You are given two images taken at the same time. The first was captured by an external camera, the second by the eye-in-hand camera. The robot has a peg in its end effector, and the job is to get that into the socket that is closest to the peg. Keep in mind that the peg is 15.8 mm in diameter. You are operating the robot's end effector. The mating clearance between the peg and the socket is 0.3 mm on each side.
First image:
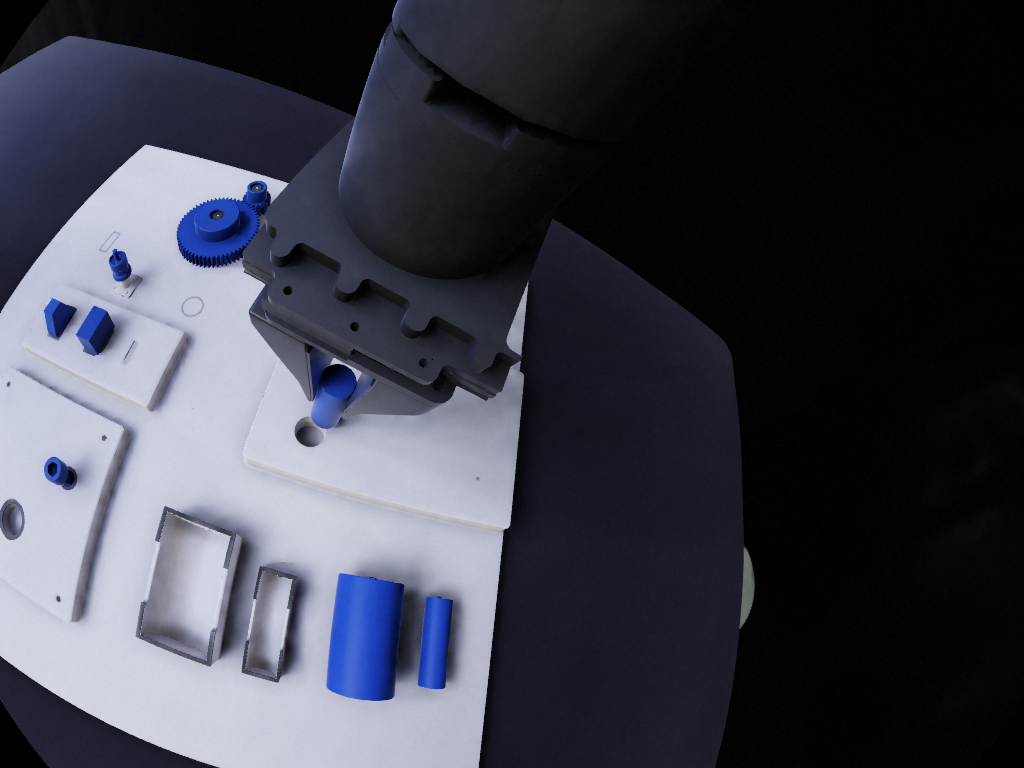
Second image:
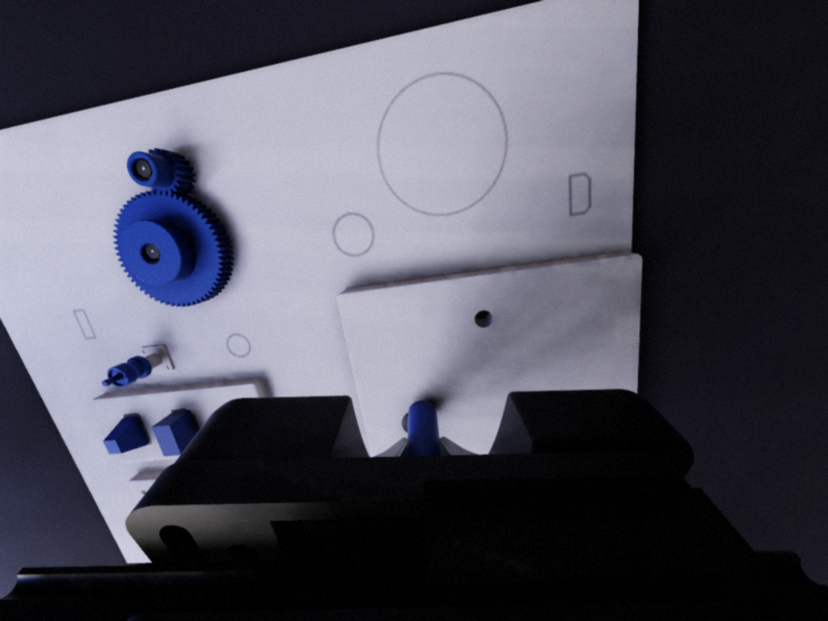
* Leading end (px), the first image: (325, 414)
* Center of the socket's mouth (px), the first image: (310, 431)
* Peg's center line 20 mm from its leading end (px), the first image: (330, 402)
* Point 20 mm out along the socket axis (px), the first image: (311, 417)
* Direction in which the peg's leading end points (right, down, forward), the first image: [-0.51, 0.35, 0.78]
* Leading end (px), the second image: (422, 411)
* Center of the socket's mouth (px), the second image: (416, 423)
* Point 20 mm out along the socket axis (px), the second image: (413, 447)
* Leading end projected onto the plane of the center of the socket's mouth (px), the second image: (422, 407)
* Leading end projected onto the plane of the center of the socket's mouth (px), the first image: (324, 417)
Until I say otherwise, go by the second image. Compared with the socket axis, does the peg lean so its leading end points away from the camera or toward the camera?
Toward
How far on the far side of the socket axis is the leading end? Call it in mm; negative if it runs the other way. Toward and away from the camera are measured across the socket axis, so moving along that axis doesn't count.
-11.1
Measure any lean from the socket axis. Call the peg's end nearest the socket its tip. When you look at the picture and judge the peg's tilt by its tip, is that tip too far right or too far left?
The tip is too far left.
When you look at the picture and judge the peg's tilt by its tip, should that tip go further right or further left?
The tip should go further right.
